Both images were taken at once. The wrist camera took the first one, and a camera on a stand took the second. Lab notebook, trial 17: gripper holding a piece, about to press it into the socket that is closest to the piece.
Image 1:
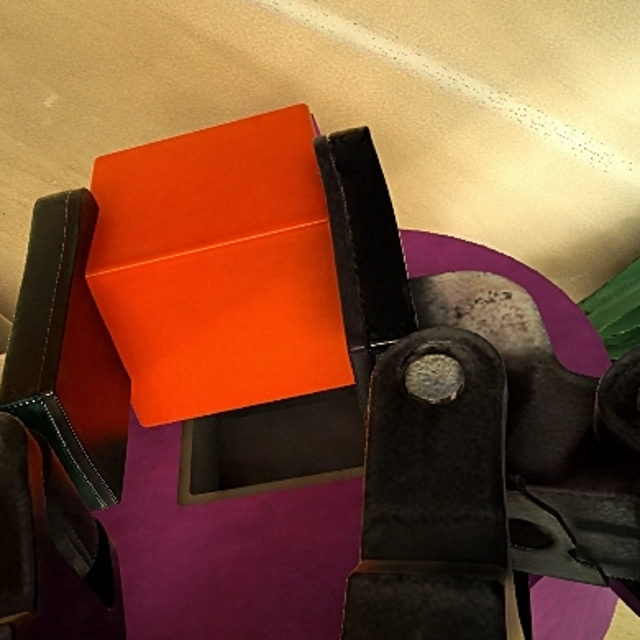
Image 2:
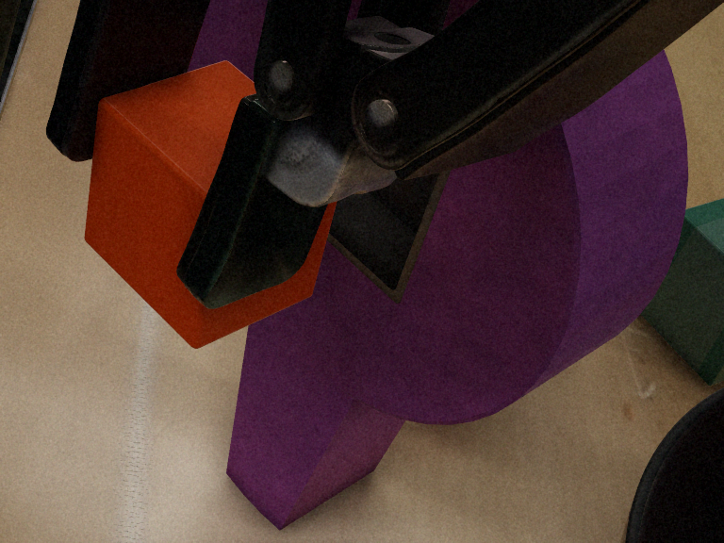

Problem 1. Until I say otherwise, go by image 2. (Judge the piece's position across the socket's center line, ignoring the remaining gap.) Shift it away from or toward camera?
Away

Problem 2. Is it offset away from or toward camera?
Toward

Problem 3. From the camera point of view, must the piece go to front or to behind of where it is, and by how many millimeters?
To behind, 8.3 mm

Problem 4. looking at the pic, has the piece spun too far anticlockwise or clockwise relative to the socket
anticlockwise

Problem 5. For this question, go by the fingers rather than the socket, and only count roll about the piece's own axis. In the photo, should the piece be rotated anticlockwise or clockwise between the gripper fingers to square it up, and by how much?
It should be rotated 3° clockwise between the fingers.

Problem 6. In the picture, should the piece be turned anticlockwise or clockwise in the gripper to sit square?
clockwise

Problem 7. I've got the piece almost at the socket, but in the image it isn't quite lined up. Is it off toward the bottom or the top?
top

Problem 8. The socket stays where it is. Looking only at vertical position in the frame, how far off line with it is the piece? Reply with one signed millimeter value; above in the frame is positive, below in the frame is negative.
+5.9 mm
